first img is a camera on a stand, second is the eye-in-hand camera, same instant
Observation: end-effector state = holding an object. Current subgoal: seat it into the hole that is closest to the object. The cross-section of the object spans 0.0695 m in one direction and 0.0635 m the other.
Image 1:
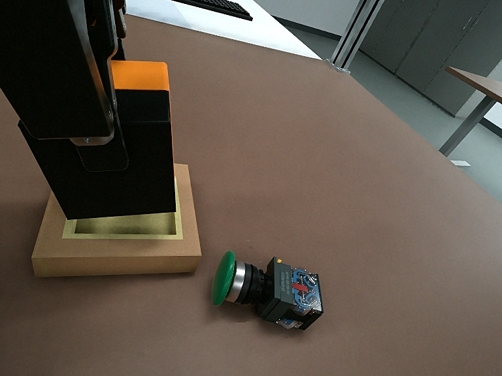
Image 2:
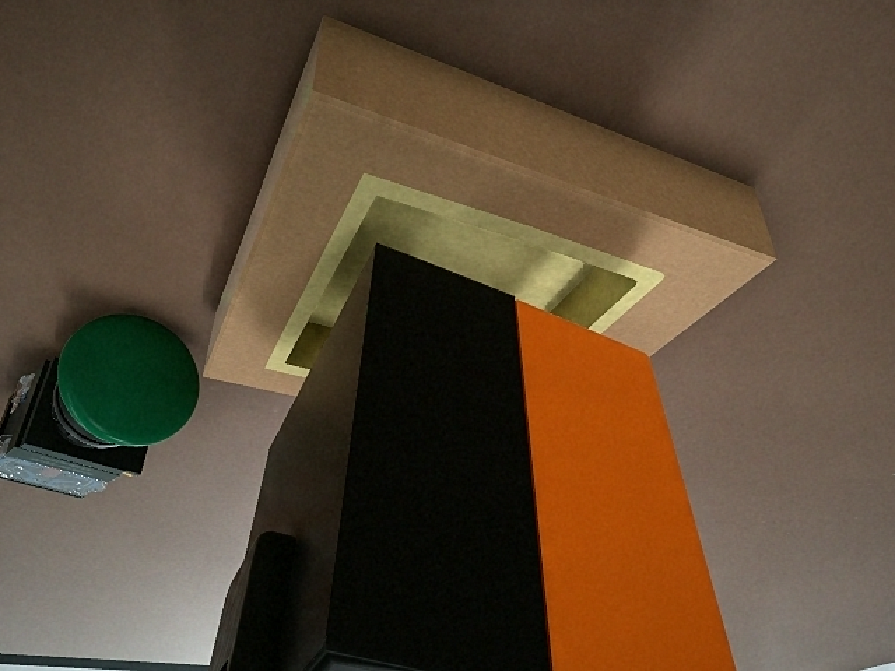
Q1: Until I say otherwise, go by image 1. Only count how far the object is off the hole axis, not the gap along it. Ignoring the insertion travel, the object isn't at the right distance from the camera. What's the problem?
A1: It's too close to the camera.

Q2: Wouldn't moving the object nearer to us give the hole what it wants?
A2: No

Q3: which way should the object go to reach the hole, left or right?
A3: right

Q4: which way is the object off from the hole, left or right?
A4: left

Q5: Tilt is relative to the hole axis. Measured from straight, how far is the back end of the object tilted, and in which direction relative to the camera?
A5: 6°, toward the camera

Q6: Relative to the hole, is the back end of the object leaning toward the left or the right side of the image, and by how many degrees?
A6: Toward the left side, 12 degrees

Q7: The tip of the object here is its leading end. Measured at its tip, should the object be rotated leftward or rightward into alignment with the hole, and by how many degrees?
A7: Leftward, 12°

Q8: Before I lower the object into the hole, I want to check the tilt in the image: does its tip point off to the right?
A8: Yes
